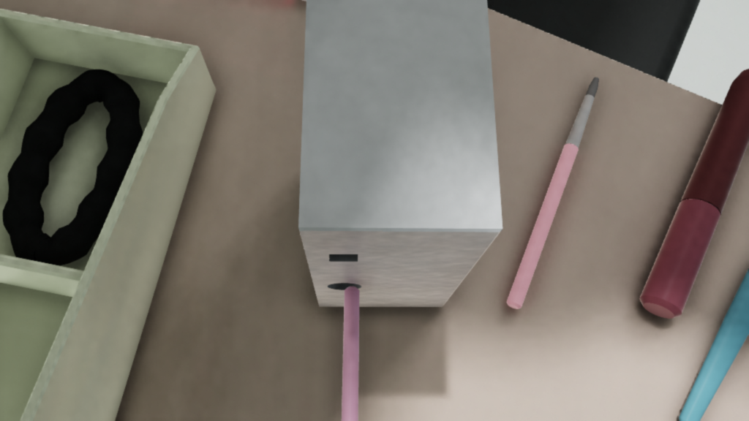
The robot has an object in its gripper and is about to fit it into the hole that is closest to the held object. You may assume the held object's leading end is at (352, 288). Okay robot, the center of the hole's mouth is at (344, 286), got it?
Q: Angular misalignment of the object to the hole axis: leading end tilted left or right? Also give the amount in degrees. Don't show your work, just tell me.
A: 1° right
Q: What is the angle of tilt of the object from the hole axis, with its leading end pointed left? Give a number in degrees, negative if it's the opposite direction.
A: -1
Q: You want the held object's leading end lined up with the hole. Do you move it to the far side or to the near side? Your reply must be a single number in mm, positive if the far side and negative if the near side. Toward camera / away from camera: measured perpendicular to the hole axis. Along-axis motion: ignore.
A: +4
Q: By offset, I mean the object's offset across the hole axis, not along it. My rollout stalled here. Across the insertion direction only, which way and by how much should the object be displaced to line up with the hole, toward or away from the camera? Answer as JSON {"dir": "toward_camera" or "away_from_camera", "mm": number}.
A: {"dir": "away_from_camera", "mm": 4}
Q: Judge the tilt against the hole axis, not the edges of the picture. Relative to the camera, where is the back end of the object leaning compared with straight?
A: Toward the camera
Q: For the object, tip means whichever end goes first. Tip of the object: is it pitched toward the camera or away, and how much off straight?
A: Away, 10°
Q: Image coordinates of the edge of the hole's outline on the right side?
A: (361, 286)
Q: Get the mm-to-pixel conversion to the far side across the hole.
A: 0.7
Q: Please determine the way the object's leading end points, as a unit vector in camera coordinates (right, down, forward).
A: [0.00, -0.88, 0.48]
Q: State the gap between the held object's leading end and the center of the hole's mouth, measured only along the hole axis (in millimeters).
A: 1
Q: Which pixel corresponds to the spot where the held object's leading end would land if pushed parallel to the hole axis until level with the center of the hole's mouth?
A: (352, 283)
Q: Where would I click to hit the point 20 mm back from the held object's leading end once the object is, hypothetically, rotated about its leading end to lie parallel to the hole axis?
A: (351, 358)
